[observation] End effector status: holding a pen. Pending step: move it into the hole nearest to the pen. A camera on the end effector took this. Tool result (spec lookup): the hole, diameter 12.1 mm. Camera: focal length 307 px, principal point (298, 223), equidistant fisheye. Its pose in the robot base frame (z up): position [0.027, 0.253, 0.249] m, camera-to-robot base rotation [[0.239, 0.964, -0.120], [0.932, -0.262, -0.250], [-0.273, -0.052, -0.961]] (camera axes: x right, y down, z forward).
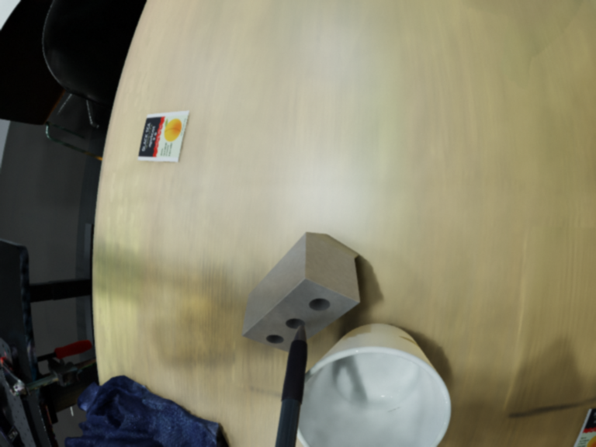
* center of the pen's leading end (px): (301, 327)
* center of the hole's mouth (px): (295, 323)
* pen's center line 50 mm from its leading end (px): (291, 397)
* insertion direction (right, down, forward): [0.03, -0.63, 0.78]
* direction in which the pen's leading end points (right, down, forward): [0.11, -0.51, 0.86]
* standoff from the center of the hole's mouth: 1.3 mm
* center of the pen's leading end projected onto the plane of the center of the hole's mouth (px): (301, 325)
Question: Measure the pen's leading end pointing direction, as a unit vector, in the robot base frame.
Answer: [-0.56, 0.02, -0.83]
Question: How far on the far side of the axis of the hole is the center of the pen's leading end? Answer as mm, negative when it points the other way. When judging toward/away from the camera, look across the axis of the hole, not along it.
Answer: 1.7
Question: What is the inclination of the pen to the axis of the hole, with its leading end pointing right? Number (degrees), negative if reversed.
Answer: 5
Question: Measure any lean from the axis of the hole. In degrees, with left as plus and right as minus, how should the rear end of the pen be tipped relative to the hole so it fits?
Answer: -5°
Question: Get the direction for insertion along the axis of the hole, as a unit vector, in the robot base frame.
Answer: [-0.69, 0.00, -0.72]
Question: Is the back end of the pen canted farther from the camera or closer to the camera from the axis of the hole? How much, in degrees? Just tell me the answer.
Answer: closer, 8°
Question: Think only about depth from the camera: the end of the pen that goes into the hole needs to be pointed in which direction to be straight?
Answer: Toward the camera
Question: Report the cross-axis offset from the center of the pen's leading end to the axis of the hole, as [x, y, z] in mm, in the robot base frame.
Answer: [-2.2, -3.0, 2.1]
